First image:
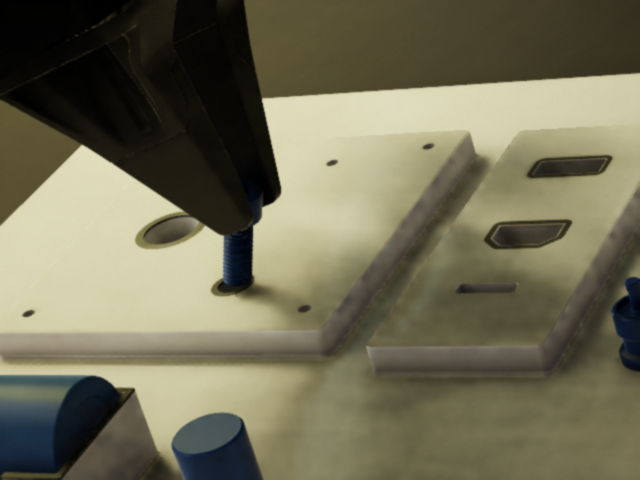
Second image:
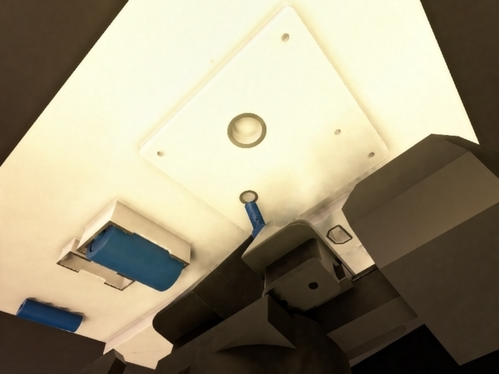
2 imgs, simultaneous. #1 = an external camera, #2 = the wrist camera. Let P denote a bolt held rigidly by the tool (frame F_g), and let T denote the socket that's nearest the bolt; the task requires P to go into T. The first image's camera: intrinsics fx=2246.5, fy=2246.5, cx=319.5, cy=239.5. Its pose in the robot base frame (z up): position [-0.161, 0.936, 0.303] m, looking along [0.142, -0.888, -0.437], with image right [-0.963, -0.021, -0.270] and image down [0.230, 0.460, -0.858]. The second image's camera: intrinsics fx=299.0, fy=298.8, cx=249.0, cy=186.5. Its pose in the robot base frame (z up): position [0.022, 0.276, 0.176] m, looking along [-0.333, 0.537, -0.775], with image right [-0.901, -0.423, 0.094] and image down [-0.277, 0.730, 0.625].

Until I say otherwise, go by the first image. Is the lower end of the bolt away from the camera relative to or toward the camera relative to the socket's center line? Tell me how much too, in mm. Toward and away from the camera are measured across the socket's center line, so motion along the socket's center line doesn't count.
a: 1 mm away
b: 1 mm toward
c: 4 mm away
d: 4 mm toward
d

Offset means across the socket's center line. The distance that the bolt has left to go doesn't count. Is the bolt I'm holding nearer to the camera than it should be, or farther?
It's nearer than it should be.

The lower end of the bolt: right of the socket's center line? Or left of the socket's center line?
Right

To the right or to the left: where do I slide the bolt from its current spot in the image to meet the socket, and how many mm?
To the left, 2 mm

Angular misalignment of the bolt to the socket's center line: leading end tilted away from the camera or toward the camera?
Away

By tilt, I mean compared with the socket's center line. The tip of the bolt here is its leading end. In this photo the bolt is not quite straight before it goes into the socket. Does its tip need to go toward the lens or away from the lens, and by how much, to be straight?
Toward the lens, 8°

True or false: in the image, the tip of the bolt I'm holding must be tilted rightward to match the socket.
True
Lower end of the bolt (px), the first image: (237, 279)
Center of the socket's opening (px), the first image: (232, 284)
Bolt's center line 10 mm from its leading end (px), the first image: (238, 248)
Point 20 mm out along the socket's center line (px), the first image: (211, 222)
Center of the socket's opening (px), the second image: (248, 197)
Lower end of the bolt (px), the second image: (250, 204)
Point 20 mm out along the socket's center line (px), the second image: (251, 218)
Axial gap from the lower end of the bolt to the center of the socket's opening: 3 mm
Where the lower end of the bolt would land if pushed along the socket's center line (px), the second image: (249, 202)
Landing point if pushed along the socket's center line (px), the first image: (240, 287)

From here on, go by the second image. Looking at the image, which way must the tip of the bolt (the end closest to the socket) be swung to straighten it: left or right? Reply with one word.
right

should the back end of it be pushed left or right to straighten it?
left
